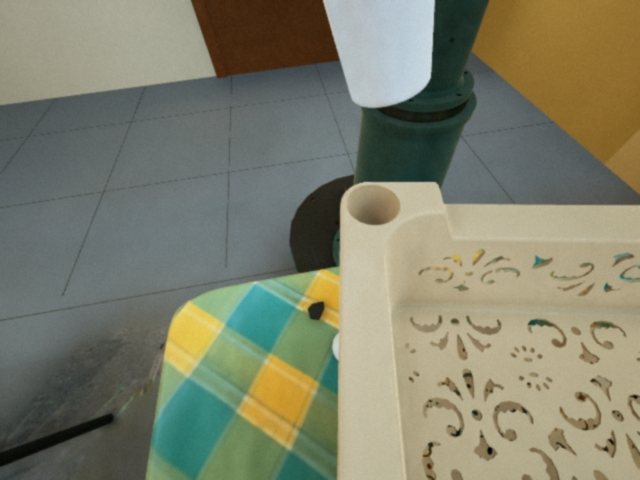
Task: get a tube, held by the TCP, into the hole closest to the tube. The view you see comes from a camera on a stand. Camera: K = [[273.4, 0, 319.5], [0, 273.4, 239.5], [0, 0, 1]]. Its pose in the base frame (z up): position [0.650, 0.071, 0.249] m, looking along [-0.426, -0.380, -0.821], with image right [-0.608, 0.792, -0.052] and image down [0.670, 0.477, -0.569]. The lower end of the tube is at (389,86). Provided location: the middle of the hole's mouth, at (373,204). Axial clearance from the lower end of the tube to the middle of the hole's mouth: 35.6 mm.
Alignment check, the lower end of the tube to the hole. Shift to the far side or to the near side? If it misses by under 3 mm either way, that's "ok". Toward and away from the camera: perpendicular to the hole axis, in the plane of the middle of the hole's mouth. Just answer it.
ok
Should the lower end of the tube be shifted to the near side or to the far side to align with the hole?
Far side
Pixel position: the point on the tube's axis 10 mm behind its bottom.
(381,26)
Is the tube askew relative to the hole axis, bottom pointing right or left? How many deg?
Right, 16°
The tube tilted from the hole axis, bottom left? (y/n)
No
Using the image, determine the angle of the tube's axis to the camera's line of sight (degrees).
65°
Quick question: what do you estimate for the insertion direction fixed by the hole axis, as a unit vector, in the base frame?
[0.00, 0.00, -1.00]
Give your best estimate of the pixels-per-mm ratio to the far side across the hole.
2.4
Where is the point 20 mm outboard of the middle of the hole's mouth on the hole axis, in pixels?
(381,148)
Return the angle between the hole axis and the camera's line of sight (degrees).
43°
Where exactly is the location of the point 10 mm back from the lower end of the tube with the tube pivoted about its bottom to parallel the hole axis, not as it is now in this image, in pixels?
(398,23)
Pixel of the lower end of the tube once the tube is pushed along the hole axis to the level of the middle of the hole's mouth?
(370,207)
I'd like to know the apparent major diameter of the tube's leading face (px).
83 px
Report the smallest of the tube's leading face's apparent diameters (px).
37 px
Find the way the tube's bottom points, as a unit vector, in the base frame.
[-0.12, 0.24, -0.96]
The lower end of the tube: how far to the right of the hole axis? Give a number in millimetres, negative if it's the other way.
-0.5
